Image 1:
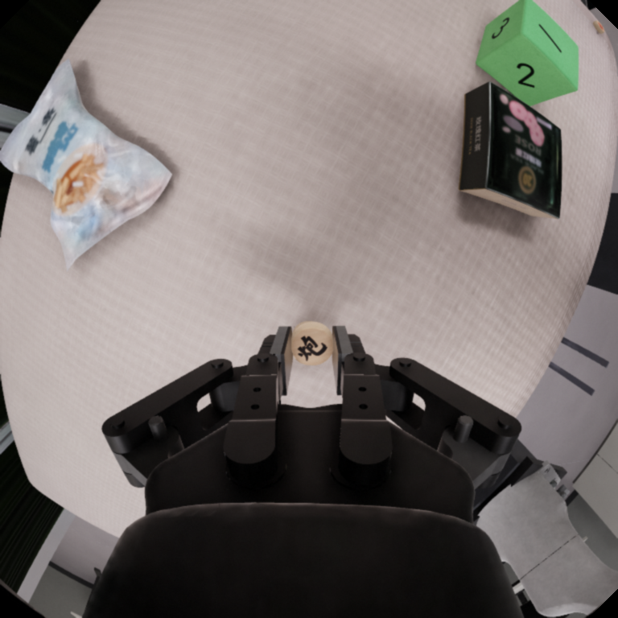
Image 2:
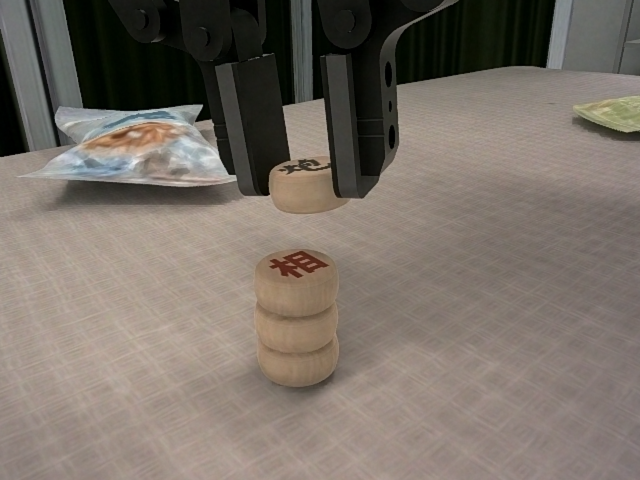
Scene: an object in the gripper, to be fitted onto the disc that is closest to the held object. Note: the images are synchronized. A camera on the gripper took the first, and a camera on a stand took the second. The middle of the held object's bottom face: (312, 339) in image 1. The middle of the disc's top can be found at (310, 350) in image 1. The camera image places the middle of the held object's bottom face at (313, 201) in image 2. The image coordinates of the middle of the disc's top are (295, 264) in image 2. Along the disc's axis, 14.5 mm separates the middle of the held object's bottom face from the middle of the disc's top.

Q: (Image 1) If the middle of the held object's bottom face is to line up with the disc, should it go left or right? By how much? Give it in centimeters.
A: left, 0.28 cm

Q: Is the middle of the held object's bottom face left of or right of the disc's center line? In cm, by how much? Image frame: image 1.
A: right, 0.28 cm

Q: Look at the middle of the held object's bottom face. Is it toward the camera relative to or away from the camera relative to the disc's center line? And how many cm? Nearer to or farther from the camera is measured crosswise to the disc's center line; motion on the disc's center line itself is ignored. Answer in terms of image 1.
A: toward, 1.29 cm

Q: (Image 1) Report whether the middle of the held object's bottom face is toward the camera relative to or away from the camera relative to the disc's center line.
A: toward

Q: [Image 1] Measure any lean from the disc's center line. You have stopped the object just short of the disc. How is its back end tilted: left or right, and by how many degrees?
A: Left, 6°
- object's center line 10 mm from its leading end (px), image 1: (312, 347)
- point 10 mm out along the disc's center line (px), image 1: (311, 356)
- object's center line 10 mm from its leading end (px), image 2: (309, 168)
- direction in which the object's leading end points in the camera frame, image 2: [0.11, 0.92, 0.39]
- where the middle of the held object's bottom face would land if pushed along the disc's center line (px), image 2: (314, 246)
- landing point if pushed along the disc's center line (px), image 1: (310, 330)
